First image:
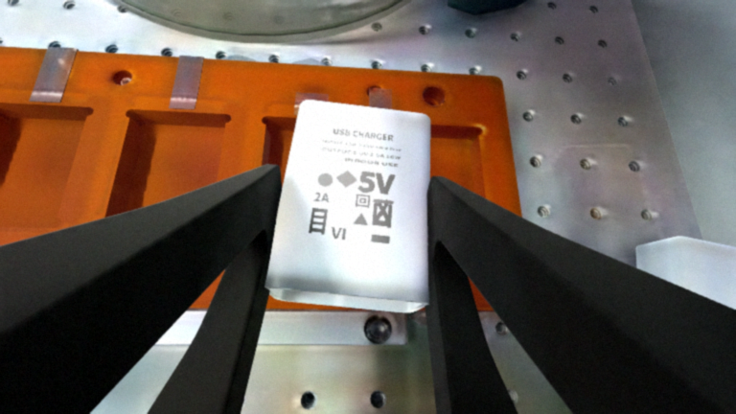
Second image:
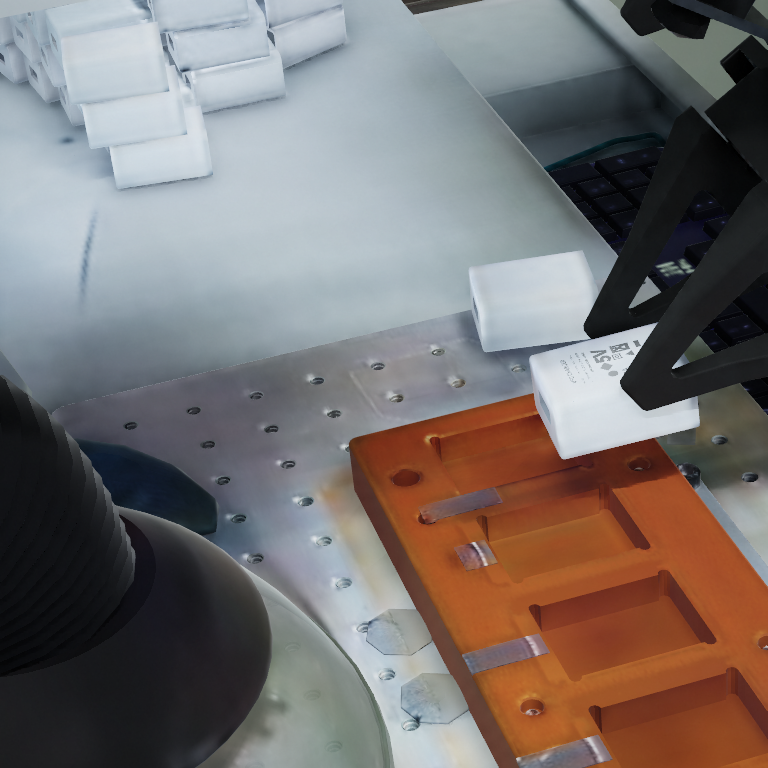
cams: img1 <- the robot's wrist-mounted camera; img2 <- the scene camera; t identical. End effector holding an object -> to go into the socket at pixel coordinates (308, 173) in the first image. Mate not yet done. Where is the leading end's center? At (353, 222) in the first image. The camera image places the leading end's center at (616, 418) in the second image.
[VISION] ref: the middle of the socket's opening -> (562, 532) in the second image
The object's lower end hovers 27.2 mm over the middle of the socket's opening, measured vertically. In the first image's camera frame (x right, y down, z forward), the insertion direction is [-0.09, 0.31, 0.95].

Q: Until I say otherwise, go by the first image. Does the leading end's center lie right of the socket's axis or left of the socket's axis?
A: right
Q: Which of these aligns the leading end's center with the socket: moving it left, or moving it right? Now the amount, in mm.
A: left, 13.3 mm
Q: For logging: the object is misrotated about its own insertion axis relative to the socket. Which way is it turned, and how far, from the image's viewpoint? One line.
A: clockwise 5.0 degrees
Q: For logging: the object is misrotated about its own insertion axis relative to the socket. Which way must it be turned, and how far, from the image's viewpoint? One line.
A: counterclockwise 5.0 degrees
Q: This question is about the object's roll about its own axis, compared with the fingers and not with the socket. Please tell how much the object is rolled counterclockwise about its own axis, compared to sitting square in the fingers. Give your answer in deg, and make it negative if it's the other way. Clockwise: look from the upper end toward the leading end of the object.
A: -2.4
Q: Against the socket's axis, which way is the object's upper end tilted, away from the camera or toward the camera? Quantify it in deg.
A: away, 3.4 degrees
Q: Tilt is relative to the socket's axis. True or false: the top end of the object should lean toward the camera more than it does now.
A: True
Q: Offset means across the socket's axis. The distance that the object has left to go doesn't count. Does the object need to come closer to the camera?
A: No.
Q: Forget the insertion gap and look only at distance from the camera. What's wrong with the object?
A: Too close to the camera.
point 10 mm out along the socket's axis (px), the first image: (306, 161)
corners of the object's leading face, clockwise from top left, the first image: (307, 145), (414, 157), (407, 313), (279, 300)
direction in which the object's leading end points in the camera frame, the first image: [-0.08, 0.36, 0.93]
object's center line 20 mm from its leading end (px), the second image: (610, 368)
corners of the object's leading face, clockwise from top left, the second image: (535, 408), (667, 376), (699, 429), (562, 463)
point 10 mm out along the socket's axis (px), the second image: (560, 507)
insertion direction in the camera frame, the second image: [0.09, 0.84, 0.54]
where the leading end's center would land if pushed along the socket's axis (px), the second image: (618, 486)
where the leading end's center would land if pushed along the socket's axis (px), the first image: (349, 242)
